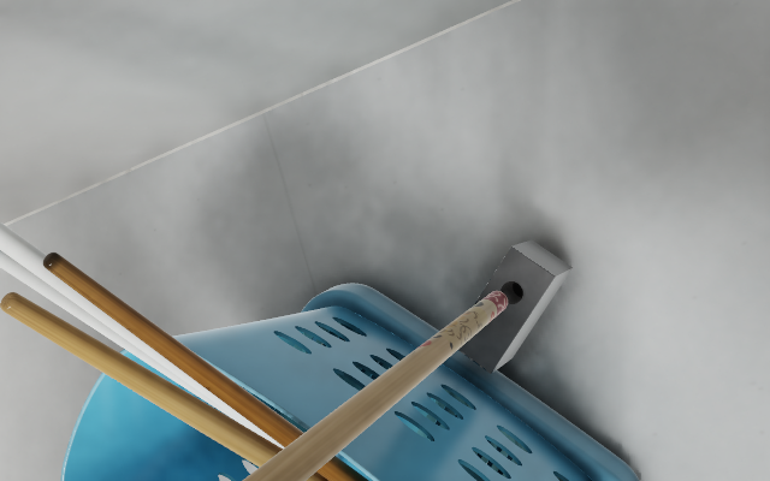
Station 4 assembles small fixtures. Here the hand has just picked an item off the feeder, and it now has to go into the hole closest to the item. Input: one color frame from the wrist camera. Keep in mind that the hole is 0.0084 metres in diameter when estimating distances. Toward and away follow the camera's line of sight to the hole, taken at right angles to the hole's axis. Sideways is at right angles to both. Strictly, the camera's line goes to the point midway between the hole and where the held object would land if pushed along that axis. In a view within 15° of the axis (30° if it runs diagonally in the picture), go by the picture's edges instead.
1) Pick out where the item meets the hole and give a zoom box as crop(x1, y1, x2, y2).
crop(450, 230, 580, 360)
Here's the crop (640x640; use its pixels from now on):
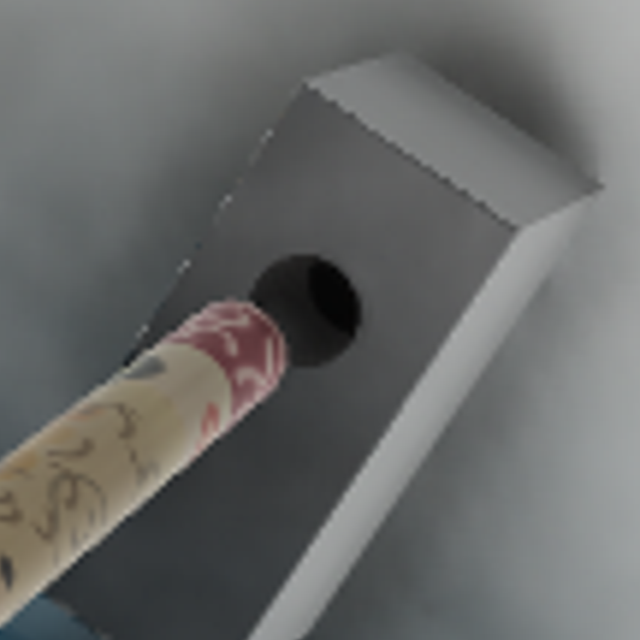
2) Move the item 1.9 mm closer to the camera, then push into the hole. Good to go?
Not yet. That move goes the wrong way. Tilt the item's rear end 4 degrees up in the image, pivoting on its leading end. Shift the item 1.9 mm farther from the camera. Then guide it straight in.
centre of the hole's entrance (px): (304, 311)
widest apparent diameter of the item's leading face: 105 px
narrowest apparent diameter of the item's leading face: 98 px
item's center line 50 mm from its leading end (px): (21, 524)
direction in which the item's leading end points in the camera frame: [0.38, -0.14, 0.92]
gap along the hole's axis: 22.9 mm
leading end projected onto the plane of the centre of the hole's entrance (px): (328, 305)
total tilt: 4 degrees
